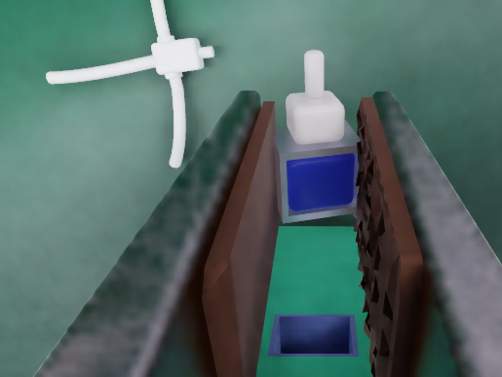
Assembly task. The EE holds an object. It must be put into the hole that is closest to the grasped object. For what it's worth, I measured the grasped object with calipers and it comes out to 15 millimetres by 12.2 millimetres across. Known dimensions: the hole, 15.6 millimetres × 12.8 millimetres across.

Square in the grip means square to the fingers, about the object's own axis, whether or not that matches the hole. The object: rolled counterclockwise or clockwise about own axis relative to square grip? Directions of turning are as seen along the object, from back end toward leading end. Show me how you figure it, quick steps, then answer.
Across its leading end, its midline runs from (277, 206) to (351, 196)
Square in the fingers, that would run from (276, 201) to (353, 201)
So it's rolled about 15° counterclockwise
So: counterclockwise
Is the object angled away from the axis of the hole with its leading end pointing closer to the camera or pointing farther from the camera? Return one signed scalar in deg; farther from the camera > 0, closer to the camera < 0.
13
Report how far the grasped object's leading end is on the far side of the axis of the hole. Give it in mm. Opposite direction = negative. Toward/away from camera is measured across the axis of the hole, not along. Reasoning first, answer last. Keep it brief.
Leading end at (315, 201), hole at (313, 333)
Gap along the axis ≈ 28.7 mm
Pushed straight in, it lands at (315, 328)
Its miss has a component of 5.0 px farther from the camera
Scale that way ≈ 2.84 px/mm
Offset = 5.0 / 2.84 = 1.8 mm
So: 1.8
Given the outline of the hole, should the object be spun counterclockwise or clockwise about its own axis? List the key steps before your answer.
Across its leading end, its midline runs from (277, 206) to (351, 196)
Matched to the hole, that would run from (276, 201) to (353, 201)
So it's rolled about 15° counterclockwise
So: clockwise
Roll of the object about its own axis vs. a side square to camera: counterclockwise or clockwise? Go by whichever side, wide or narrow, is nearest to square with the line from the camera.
counterclockwise
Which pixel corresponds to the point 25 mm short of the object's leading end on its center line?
(314, 75)
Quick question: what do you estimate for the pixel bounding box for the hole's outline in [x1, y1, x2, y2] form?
[273, 316, 353, 353]
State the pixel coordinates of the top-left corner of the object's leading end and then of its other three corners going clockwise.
(272, 190), (343, 181), (361, 212), (282, 223)
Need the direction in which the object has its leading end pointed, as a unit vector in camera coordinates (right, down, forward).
[-0.01, 0.88, 0.48]
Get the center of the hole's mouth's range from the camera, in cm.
10.1 cm
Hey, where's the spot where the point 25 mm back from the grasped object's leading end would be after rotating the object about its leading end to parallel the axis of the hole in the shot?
(315, 69)
